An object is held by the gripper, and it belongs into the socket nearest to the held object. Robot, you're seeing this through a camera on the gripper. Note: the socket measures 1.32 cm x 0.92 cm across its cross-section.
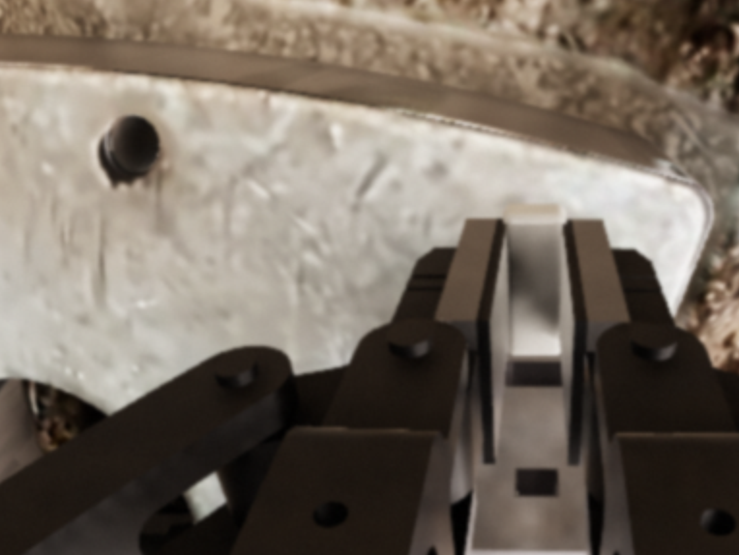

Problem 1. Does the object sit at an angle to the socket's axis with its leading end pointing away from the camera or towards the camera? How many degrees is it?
8° away

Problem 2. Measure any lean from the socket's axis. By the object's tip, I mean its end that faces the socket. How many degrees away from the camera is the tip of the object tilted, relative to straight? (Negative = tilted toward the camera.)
8°

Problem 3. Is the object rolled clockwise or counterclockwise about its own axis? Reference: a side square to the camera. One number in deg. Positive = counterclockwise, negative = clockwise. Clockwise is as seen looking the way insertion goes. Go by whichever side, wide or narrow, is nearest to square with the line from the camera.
-1

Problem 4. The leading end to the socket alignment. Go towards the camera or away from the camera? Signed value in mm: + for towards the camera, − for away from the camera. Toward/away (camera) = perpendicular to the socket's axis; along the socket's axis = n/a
-8.9

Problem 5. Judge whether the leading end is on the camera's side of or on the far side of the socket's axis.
Camera's side
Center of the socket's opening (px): (537, 373)
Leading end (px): (534, 348)
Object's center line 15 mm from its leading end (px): (534, 278)
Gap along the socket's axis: 11.0 mm
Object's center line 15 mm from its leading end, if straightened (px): (534, 272)
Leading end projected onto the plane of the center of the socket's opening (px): (534, 398)
